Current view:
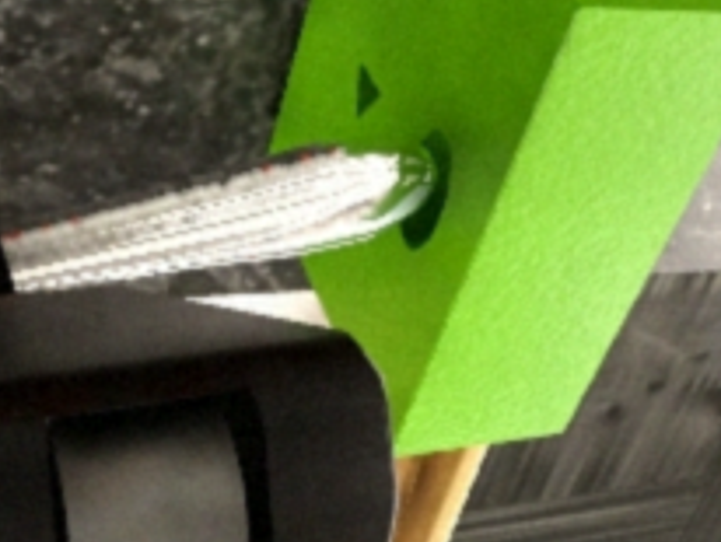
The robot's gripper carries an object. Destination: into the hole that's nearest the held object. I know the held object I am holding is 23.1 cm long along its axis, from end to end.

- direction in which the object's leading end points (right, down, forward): [0.81, -0.13, 0.57]
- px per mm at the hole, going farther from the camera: 2.7
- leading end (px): (430,175)
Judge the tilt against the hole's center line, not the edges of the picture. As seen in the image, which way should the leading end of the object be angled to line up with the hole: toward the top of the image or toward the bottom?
bottom
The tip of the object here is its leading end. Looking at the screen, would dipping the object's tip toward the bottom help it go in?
Yes
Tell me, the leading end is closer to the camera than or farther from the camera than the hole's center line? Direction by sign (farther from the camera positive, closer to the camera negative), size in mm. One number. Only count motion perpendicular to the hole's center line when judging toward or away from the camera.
-3.4
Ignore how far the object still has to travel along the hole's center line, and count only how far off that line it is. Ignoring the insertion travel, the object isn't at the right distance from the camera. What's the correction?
Move it farther from the camera.
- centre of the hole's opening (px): (424,191)
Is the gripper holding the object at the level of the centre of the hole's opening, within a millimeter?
yes
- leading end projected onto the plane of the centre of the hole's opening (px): (433,175)
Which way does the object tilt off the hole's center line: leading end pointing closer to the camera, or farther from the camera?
farther
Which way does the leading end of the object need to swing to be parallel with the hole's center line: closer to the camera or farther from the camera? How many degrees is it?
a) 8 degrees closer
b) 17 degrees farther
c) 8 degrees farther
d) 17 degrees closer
a
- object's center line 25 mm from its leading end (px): (307,197)
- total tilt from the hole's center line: 11 degrees
